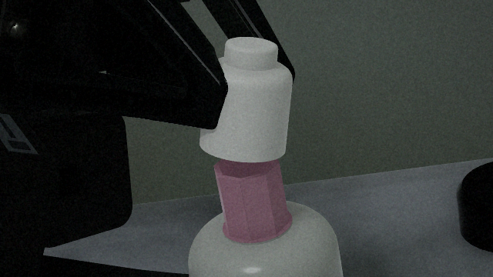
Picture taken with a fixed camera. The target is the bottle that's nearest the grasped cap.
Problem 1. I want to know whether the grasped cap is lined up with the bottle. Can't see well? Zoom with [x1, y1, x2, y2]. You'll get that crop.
[120, 10, 350, 240]
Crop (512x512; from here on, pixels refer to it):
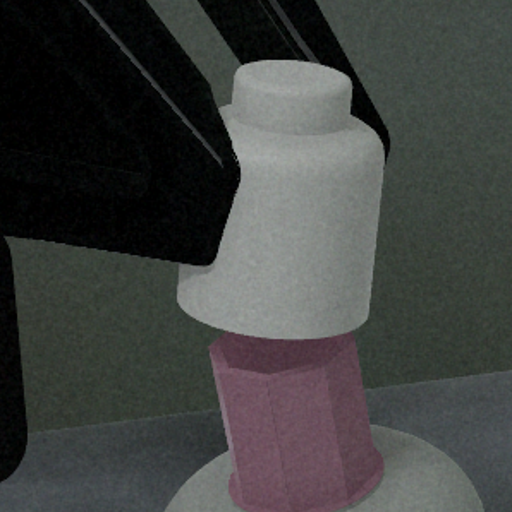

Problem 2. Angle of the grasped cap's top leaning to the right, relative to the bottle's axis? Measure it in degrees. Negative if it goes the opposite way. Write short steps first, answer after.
Lower end at [272, 304]
20 mm back along its center line: [287, 149]
If it were straight, that would be at [245, 158]
The difference has a component of 42.6 px to the right
At about 8.34 px/mm, that's 42.6 / 8.34 = 5.1 mm
Its top leans asin(5.1 / 20) = 15° that way, so its lower end points to the left
Final answer: 15

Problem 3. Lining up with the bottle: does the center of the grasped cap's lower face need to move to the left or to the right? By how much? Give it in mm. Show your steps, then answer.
Lower end at [272, 304], bottle at [280, 342]
Gap along the axis ≈ 5.2 mm
Pushed straight on, it lands at [279, 341]
Its miss has a component of 1.0 px to the left
Scale that way ≈ 8.09 px/mm
Offset = 1.0 / 8.09 = 0.1 mm
Final answer: right, 0.1 mm

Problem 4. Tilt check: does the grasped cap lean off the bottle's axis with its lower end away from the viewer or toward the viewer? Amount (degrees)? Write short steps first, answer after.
If it were straight, the grasped cap would be seen about 63° from end-on
It's seen about 70° from end-on
Its top leans 70 - 63 = 7° away from the viewer, so its lower end points toward the viewer
Final answer: toward, 7°

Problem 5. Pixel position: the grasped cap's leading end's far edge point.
[264, 271]

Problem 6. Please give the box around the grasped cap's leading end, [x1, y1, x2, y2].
[177, 271, 368, 339]

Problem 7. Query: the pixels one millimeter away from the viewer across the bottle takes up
3.7

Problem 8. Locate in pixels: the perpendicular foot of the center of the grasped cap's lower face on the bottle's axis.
[273, 304]

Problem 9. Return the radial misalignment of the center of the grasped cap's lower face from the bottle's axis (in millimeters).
0.2 mm
